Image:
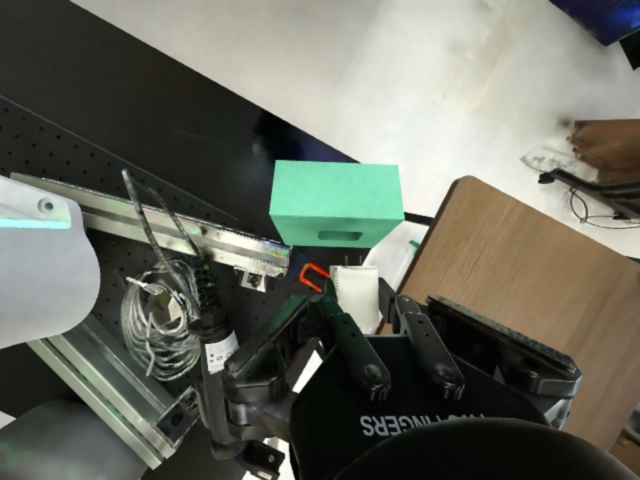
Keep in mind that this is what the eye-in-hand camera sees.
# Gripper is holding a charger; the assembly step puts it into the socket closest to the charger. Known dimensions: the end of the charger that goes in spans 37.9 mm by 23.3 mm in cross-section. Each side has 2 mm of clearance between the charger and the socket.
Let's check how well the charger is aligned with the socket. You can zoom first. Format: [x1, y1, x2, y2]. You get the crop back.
[280, 200, 460, 380]
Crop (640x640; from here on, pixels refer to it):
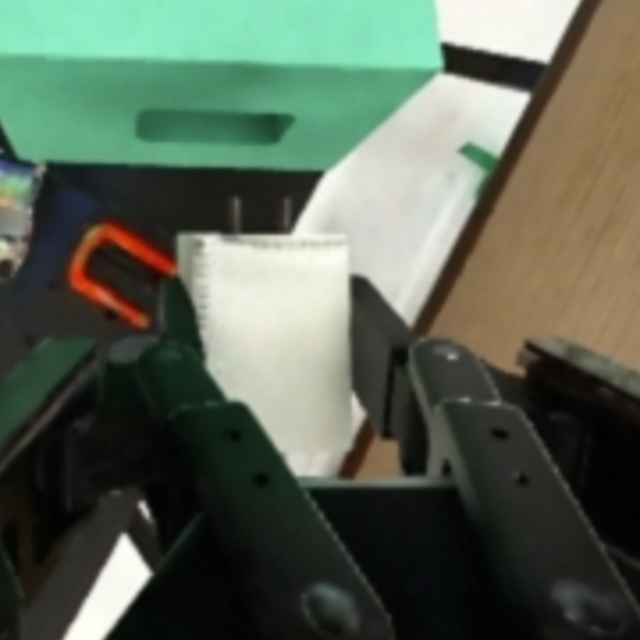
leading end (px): (258, 198)
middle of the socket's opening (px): (211, 128)
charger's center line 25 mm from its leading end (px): (260, 302)
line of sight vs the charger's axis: 87°
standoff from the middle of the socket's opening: 23.1 mm
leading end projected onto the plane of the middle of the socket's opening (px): (256, 110)

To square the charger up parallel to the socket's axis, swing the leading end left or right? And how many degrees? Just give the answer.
0°

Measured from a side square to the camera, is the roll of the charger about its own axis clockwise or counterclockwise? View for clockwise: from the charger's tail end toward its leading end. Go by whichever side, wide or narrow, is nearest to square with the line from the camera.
clockwise

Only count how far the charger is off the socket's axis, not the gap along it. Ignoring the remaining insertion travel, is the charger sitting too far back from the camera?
No.

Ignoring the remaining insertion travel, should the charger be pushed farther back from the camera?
Yes.

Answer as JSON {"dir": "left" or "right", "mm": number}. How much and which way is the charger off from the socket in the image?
{"dir": "right", "mm": 11.9}

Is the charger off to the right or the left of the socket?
It's off to the right.

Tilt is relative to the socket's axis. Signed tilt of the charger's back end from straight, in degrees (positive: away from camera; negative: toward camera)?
+11°

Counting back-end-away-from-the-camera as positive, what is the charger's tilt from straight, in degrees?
11 degrees
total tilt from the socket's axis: 11°
